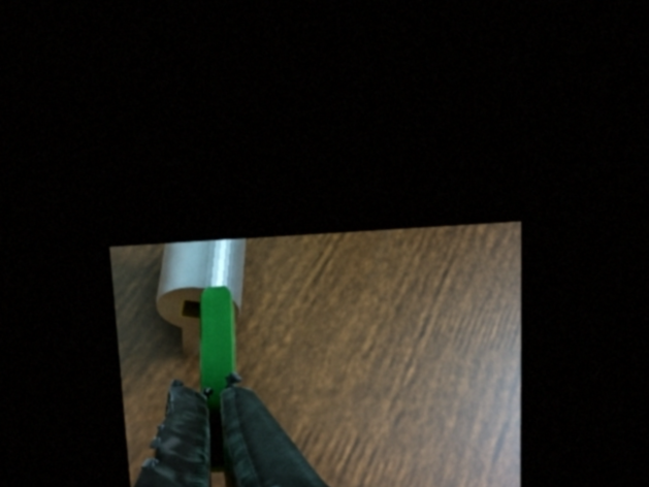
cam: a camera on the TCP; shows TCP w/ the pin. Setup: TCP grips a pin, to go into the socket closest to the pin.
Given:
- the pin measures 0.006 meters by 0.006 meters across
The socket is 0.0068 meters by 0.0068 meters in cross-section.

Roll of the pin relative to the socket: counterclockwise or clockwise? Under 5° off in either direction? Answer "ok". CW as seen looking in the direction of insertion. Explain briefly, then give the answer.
Across its leading end, its midline runs from (204, 291) to (230, 289)
Matched to the socket, that would run from (204, 290) to (230, 291)
So it's rolled about 14° counterclockwise
=> Counterclockwise
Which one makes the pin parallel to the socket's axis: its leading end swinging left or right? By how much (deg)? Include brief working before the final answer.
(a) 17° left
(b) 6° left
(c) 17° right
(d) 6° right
Leading end at (217, 290)
30 mm back along its center line: (220, 435)
If it were straight, that would be at (203, 434)
The difference has a component of 17.0 px right
At about 5.76 px/mm, that's 17.0 / 5.76 = 3.0 mm
Its rear end leans asin(3.0 / 30) = 6° that way, so its leading end points left
=> d
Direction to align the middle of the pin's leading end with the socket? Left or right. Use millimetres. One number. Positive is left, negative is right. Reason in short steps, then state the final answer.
Leading end at (217, 290), socket at (198, 310)
Gap along the axis ≈ 3.3 mm
Pushed straight in, it lands at (218, 276)
Its miss has a component of 16.8 px right
Scale that way ≈ 4.81 px/mm
Offset = 16.8 / 4.81 = 3.5 mm
=> 3.5
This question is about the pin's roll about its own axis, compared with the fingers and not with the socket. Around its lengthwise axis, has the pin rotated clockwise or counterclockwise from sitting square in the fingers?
Counterclockwise
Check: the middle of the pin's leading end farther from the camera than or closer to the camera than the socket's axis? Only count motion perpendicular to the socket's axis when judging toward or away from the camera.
Closer
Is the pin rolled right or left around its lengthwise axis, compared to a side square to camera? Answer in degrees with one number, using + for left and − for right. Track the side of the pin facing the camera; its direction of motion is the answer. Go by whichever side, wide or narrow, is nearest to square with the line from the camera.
7
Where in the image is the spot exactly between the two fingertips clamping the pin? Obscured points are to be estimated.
(217, 411)
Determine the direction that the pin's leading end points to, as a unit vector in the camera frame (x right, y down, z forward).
[-0.05, -0.84, 0.53]
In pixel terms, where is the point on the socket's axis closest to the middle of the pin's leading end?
(196, 323)
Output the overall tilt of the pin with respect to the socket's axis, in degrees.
6°
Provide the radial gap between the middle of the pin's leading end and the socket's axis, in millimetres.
14.0 mm
